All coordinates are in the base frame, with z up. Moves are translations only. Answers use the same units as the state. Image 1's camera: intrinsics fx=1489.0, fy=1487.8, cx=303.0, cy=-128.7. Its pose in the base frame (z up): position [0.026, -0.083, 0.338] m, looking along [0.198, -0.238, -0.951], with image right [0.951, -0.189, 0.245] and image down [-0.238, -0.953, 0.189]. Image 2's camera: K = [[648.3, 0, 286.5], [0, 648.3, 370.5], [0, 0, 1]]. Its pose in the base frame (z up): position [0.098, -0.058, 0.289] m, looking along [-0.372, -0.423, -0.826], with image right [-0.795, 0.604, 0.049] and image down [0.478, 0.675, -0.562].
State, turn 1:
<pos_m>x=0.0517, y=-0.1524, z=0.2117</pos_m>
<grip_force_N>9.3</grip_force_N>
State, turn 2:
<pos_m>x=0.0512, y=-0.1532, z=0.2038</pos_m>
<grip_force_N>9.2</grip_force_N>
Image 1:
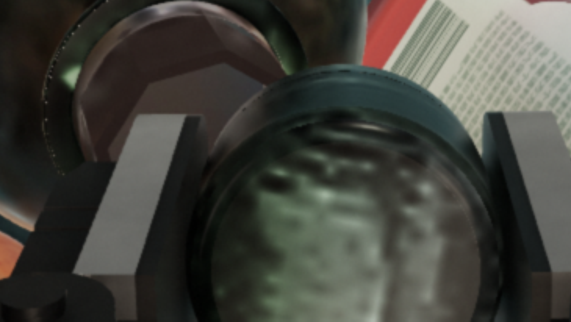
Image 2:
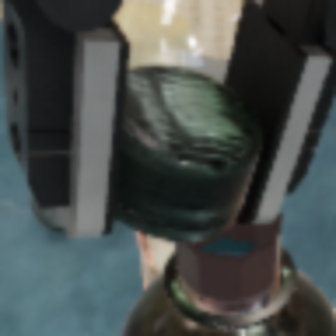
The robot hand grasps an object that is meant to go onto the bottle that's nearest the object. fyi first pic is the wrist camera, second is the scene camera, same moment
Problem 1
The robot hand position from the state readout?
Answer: x=0.0512, y=-0.1532, z=0.2038
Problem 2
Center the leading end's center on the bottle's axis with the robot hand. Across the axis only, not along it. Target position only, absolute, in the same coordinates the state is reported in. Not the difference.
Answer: x=0.0397, y=-0.1492, z=0.2038
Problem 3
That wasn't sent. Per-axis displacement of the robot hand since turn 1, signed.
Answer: x=-0.0005, y=-0.0008, z=-0.0079
